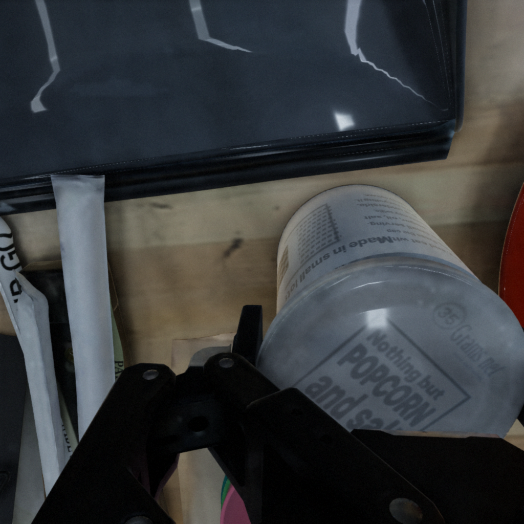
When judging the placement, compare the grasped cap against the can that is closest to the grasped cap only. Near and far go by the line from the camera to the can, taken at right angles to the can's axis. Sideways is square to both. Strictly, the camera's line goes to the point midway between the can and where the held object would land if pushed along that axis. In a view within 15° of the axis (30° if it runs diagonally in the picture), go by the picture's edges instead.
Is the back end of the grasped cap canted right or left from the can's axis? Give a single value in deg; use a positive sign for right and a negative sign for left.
1

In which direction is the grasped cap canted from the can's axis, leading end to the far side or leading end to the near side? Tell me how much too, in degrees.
Far side, 1°

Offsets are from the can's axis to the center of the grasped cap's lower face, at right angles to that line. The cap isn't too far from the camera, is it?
No, it isn't.

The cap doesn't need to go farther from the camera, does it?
Yes, it does.

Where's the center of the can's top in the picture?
[389, 358]

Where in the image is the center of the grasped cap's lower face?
[384, 375]

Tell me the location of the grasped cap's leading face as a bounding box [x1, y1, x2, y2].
[256, 255, 517, 472]

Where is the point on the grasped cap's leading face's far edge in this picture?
[416, 467]

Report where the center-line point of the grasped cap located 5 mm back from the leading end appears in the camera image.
[387, 385]

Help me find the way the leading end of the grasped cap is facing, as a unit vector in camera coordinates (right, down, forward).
[0.04, -0.37, 0.93]

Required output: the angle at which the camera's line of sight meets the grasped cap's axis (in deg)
37°

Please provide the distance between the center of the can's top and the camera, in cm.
15.6 cm

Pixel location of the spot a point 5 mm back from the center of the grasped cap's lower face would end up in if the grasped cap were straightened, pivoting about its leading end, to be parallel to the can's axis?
[387, 385]

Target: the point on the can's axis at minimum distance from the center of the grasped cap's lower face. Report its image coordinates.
[396, 380]

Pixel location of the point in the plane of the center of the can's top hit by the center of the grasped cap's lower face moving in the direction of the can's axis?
[377, 353]
